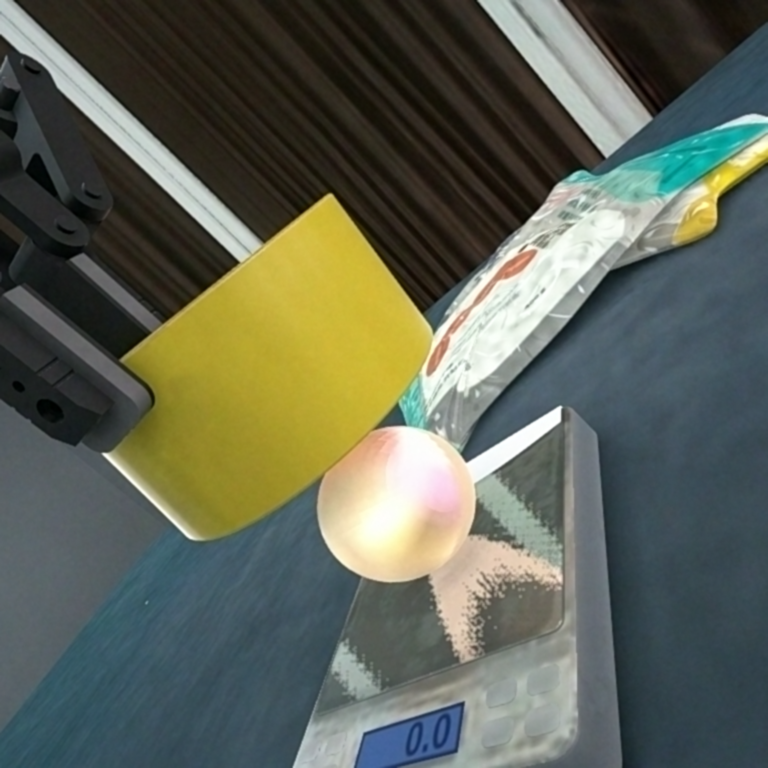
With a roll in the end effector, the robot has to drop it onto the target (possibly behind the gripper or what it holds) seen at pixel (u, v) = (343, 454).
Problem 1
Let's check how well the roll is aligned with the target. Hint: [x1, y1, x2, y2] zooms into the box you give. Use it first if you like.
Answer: [50, 190, 470, 610]
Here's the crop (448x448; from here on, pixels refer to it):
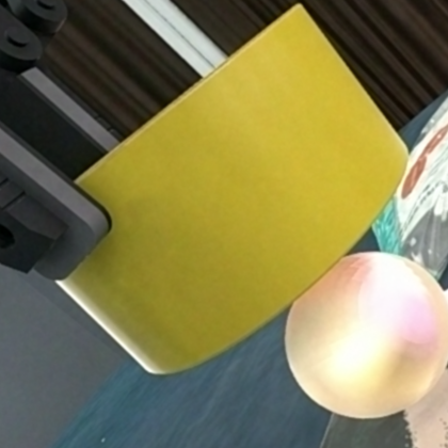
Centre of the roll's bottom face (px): x=274, y=246
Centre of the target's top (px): x=312, y=282
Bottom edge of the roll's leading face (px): x=144, y=360
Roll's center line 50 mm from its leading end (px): x=164, y=119
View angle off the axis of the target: 77 deg
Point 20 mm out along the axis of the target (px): x=264, y=238
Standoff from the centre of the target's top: 1.49 cm
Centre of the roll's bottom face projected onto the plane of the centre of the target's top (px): x=309, y=278

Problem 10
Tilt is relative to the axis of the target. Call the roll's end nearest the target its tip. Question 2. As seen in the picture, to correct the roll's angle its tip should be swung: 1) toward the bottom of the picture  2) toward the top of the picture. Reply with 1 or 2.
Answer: 2

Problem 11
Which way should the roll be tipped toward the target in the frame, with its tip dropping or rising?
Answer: rising

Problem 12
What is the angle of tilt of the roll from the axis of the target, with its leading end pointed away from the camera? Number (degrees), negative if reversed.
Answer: 6

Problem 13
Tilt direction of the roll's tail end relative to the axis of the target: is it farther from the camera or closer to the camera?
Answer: Closer

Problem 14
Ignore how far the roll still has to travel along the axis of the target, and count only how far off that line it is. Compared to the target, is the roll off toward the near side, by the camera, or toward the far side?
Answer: Toward the far side, 7.2 mm.

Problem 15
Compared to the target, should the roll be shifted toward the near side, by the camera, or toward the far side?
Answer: Toward the near side, 7.2 mm.
